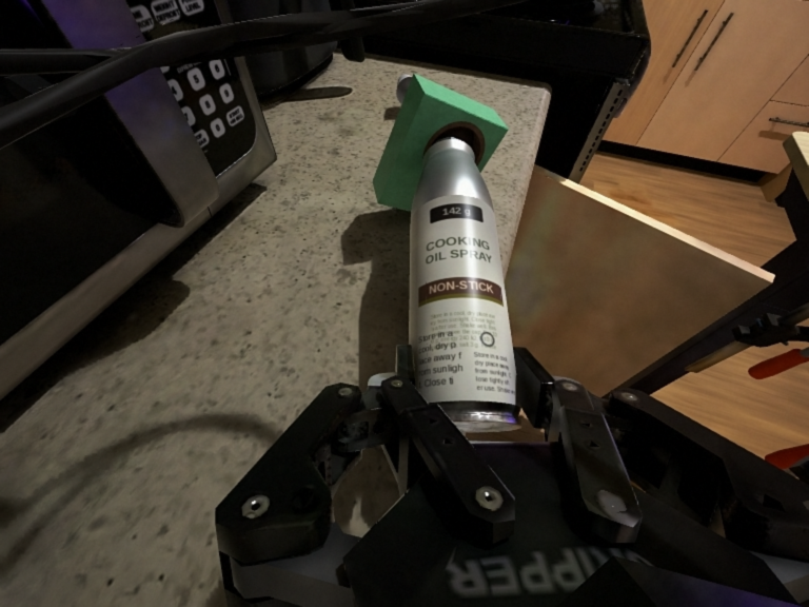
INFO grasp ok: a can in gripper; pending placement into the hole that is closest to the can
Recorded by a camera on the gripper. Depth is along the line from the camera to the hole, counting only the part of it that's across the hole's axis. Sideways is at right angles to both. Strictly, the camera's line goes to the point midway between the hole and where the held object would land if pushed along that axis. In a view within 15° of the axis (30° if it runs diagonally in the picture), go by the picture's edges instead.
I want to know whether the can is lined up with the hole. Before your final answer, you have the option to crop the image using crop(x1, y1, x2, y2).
crop(330, 60, 610, 340)
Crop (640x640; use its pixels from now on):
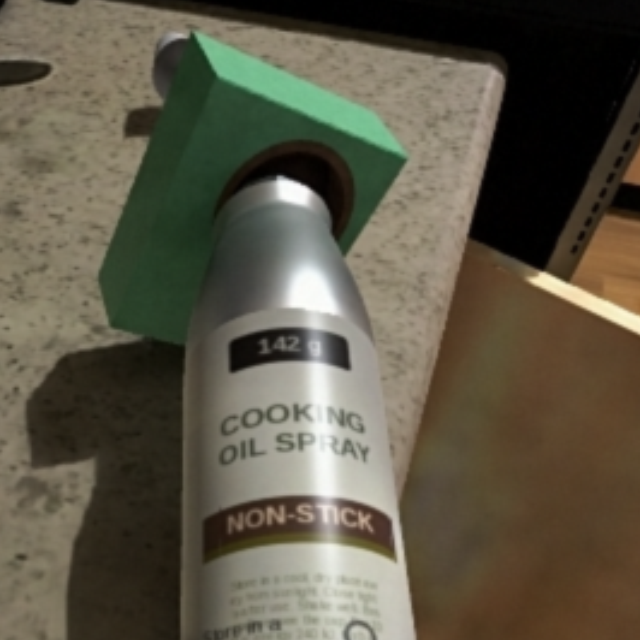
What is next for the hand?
Tilt the can's back end 15° right, pivoting on its leading end. Move the can 2.9 mm right and 7.8 mm away from the camera. Then slide it straight in.
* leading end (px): [269, 210]
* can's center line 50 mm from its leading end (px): [277, 331]
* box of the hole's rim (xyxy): [223, 151, 344, 272]
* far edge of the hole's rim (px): [306, 260]
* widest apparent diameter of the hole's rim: 134 px
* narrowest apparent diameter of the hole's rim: 105 px
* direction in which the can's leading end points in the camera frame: [0.02, -0.90, 0.44]
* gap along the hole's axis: 4.2 mm
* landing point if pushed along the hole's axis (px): [265, 202]
